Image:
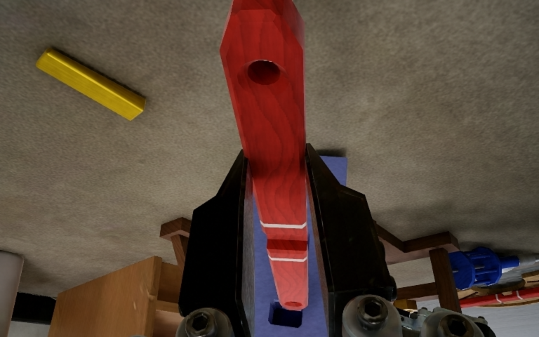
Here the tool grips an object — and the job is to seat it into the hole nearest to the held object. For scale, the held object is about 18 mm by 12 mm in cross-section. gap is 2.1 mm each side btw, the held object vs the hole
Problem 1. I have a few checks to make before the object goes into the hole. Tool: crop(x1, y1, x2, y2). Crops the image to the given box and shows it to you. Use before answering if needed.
crop(250, 237, 350, 337)
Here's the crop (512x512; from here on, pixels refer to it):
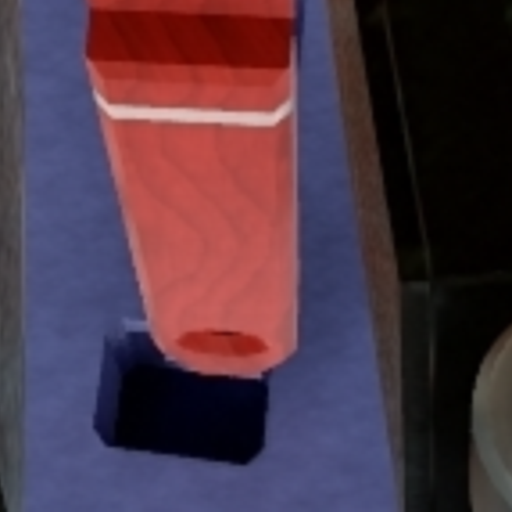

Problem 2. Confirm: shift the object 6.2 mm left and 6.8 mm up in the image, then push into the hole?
Not yet. That move goes the wrong way. Swing the object's rear end 3° down in the image, pivoting on its leading end. Roll it 3° clockwise, as seen from its rear end. Move the object 6.2 mm left and 6.8 mm down in the image. Then slide it straight in.

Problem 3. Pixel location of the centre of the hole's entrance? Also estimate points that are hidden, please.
[183, 390]

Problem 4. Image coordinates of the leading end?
[228, 330]

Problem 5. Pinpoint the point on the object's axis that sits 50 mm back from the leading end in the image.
[214, 209]

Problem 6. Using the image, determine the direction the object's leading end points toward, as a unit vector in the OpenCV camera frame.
[0.08, 0.54, 0.84]

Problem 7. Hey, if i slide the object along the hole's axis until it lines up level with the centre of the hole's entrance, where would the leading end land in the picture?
[229, 335]
